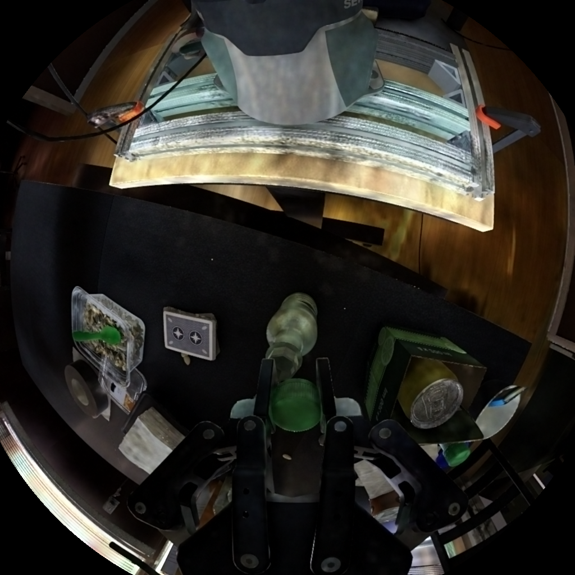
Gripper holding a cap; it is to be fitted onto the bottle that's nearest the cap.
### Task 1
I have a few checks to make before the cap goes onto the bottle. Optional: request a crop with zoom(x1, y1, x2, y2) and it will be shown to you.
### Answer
zoom(230, 310, 360, 440)
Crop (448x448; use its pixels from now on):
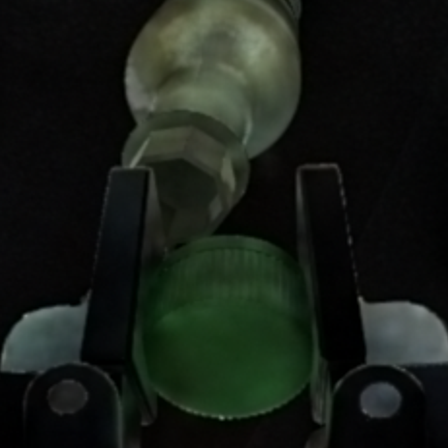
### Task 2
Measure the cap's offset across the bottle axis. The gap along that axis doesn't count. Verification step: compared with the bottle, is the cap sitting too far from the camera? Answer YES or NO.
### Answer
YES
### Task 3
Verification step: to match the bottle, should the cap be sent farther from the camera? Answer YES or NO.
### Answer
NO
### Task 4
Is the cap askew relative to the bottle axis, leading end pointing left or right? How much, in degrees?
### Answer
Left, 4 deg
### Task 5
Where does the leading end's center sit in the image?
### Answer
x=229, y=299
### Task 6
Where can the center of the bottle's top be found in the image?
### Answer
x=174, y=199
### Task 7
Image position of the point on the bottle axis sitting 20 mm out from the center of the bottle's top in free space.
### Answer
x=155, y=255
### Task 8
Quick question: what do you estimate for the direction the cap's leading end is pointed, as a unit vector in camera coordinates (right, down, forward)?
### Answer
[0.06, -0.18, 0.98]
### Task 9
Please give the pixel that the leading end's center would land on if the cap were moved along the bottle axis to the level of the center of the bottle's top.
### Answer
x=241, y=224
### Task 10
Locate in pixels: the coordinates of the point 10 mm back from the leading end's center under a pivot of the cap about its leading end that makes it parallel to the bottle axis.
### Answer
x=223, y=337
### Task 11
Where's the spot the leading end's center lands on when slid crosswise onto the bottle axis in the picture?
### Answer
x=150, y=271
